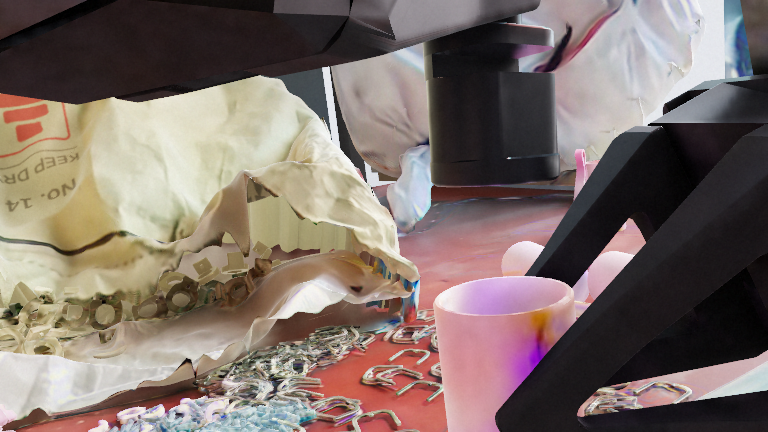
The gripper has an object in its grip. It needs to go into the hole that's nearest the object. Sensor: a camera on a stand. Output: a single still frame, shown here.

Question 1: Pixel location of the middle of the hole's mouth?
(502, 294)
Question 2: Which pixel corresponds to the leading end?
(494, 181)
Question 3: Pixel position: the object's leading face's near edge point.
(495, 186)
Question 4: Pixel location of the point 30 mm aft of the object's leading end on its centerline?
(487, 39)
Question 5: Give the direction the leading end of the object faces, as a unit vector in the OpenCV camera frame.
[0.07, 0.99, 0.10]
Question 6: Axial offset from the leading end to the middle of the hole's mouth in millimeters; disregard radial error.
25.7 mm
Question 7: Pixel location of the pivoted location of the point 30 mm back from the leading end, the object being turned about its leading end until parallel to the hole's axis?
(480, 39)
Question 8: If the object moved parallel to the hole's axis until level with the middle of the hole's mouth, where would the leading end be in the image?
(506, 296)
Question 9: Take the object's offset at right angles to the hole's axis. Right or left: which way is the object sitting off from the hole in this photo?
right
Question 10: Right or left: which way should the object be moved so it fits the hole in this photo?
left
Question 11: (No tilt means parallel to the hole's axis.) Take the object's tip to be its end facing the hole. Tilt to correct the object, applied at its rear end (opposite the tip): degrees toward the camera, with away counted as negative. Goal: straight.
4°
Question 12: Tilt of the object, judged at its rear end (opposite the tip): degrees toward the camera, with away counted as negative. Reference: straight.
-4°
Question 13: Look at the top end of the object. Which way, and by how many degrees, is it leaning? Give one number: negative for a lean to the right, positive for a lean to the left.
-3°
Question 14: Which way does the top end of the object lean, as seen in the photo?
Right
